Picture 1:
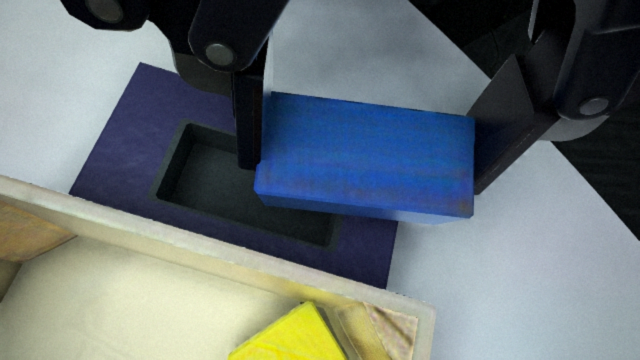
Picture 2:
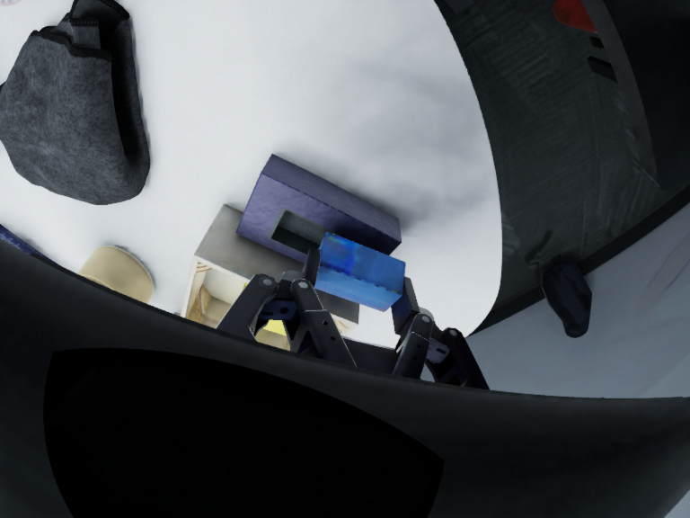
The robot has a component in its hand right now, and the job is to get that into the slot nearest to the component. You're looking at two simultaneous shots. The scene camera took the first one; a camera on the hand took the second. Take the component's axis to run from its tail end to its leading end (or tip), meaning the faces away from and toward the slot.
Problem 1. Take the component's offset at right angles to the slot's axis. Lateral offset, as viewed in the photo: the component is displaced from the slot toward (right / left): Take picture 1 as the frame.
Right
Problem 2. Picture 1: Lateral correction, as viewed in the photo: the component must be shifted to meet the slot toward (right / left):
Left
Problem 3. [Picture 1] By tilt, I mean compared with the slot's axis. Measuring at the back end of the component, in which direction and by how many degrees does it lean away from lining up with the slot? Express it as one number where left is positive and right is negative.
+2°
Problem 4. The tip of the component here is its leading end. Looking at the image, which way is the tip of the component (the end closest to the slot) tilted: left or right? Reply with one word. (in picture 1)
right
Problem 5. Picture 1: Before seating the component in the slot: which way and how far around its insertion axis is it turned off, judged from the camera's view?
counterclockwise 9°
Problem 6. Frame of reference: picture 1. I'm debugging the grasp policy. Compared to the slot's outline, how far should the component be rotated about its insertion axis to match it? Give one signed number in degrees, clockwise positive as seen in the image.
9°
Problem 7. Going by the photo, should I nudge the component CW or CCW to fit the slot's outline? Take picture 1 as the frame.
Nudge it 9° CW.
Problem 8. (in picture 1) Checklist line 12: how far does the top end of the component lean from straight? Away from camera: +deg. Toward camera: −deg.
-11°
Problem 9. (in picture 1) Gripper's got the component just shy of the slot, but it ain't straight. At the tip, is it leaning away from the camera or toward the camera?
Away
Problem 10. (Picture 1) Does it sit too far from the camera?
Yes.
